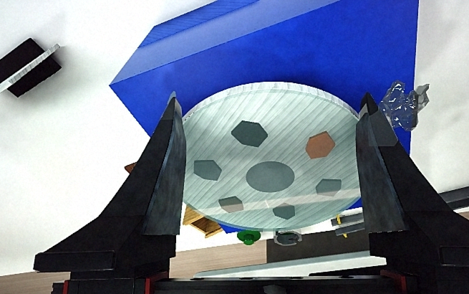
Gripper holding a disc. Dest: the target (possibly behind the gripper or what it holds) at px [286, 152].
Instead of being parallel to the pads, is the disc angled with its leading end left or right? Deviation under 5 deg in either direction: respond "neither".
neither
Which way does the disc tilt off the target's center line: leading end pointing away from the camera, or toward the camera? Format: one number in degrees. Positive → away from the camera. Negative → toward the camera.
-3.5
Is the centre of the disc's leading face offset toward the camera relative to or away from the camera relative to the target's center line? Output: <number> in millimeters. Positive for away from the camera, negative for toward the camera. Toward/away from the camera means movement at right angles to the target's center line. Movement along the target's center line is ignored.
-9
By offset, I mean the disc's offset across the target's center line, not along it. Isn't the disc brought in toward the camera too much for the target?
Yes
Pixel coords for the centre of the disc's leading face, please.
[270, 170]
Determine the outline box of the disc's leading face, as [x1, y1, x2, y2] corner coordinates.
[169, 82, 372, 221]
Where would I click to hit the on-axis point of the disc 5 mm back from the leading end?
[270, 176]
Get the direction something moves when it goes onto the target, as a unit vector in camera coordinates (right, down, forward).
[-0.01, -0.71, 0.70]
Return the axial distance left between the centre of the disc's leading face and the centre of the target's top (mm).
26 mm
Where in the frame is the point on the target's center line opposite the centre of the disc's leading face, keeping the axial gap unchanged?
[289, 179]
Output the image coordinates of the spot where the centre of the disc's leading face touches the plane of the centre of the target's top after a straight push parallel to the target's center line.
[268, 144]
